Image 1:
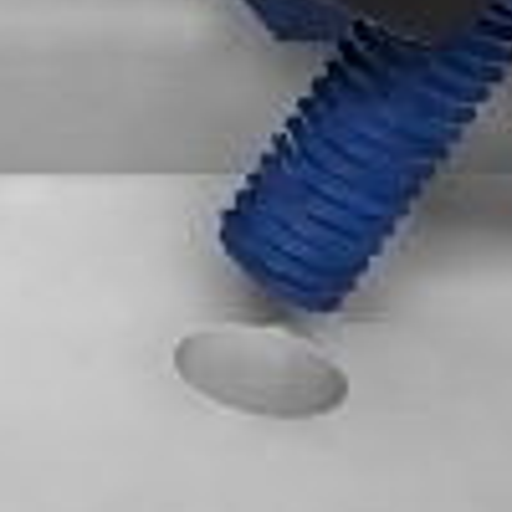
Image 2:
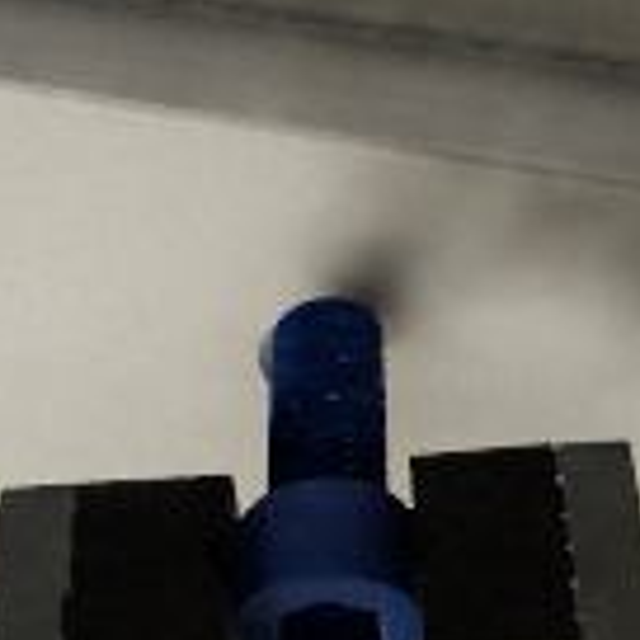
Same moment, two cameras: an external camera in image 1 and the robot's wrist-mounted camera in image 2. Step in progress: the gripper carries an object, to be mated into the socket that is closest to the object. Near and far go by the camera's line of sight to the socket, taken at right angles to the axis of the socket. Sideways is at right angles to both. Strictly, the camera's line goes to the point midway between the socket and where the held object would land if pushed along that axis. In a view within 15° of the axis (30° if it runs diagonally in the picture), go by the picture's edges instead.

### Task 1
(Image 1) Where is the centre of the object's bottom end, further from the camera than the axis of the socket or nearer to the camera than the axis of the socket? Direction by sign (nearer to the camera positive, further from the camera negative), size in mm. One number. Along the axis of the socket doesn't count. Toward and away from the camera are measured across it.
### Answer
-7

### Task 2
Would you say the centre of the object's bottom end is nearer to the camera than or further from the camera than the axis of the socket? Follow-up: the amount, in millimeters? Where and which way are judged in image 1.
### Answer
further, 7 mm

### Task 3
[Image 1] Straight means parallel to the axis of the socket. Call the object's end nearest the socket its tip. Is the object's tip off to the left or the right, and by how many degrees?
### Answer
The left, 21°

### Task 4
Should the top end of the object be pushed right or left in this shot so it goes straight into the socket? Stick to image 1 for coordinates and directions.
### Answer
Left.

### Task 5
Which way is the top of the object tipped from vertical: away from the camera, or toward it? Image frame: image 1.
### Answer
away

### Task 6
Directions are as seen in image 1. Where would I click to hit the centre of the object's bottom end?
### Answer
[277, 265]

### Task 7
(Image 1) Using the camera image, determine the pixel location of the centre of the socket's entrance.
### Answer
[261, 368]

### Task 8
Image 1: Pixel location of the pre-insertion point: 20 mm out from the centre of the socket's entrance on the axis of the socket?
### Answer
[333, 31]

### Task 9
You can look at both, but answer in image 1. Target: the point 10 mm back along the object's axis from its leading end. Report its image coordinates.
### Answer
[377, 121]

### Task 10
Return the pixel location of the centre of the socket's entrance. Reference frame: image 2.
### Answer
[312, 369]

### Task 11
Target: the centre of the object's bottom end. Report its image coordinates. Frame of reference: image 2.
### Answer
[327, 333]

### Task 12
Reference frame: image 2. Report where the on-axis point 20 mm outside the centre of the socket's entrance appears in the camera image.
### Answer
[201, 550]

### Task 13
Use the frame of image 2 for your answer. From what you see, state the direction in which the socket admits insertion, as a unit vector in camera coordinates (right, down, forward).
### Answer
[0.28, -0.56, 0.78]

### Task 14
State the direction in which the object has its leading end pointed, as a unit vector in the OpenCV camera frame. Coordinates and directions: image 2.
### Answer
[-0.10, -0.63, 0.77]

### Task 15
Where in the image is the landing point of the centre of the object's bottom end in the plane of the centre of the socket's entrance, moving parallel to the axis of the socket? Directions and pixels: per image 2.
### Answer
[340, 312]

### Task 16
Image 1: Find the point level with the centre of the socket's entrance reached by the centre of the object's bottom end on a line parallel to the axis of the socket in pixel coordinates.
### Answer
[268, 306]
